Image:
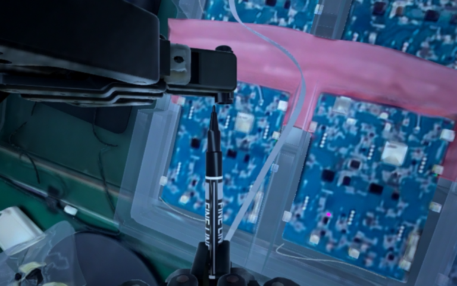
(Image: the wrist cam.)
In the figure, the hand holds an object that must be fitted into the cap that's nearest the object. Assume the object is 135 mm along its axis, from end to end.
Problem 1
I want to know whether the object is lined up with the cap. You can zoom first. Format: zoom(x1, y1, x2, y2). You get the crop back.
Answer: zoom(170, 60, 270, 160)
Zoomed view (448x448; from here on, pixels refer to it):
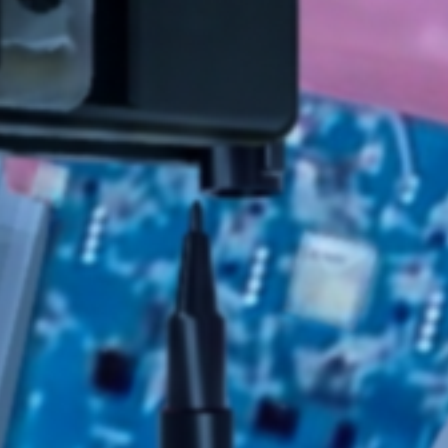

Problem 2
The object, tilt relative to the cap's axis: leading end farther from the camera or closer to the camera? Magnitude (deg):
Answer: closer, 2 degrees

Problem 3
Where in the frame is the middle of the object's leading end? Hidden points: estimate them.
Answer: [196, 200]

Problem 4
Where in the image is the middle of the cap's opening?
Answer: [240, 192]

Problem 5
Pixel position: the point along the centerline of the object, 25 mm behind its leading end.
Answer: [196, 398]

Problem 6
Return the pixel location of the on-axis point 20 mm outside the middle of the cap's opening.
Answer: [239, 346]

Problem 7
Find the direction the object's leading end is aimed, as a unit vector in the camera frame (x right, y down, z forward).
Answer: [0.00, -1.00, -0.04]

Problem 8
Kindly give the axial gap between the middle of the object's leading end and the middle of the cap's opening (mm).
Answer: 1.7 mm

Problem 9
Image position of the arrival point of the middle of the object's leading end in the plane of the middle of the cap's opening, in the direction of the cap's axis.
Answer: [196, 186]

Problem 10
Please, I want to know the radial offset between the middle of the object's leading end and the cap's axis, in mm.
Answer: 7.5 mm

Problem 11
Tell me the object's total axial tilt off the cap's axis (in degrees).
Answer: 2 degrees
